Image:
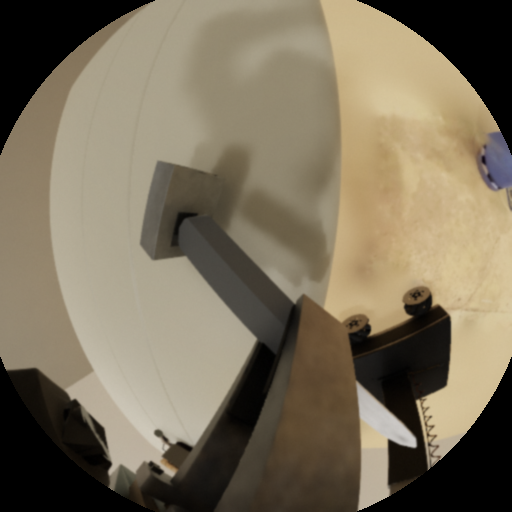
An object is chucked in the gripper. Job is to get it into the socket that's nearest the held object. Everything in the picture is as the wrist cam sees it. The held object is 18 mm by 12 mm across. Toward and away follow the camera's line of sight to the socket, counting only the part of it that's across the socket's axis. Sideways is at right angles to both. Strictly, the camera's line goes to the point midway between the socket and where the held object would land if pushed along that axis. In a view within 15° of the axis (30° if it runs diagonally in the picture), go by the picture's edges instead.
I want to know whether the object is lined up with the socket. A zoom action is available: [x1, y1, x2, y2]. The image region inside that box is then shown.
[130, 170, 310, 350]
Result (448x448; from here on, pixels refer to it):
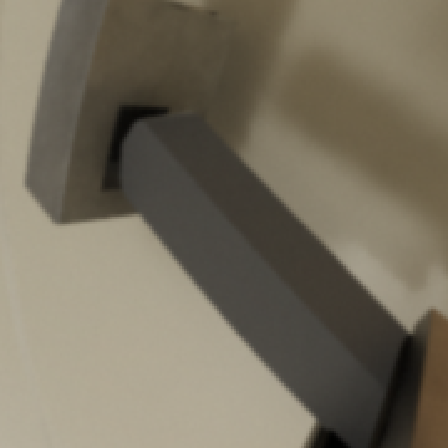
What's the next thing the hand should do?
Swing the object's rear end 11° toward the top of the picture and 9° nearer to the camera, pivoting on its leading end. Twist it 11° clockwise, as seen from its rear end. Move the object 3 mm toward the bottom of the picture and 2 mm further from the camera. Then push it straight in.
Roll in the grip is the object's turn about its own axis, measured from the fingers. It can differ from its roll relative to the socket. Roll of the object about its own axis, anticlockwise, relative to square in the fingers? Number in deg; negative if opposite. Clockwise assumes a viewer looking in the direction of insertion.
11
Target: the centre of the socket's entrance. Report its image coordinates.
[134, 148]
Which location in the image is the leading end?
[147, 139]
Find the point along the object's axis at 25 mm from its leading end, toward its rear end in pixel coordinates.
[222, 227]
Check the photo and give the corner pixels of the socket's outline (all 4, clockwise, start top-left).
[120, 104], [169, 107], [148, 186], [100, 190]
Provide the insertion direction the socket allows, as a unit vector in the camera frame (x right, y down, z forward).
[-0.76, -0.48, 0.44]
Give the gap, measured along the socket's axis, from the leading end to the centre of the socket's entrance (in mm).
4
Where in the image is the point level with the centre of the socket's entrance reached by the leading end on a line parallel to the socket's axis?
[135, 131]
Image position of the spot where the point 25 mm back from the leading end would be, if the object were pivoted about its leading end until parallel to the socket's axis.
[230, 198]
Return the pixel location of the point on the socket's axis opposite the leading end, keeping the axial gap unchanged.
[145, 157]
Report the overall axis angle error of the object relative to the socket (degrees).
15
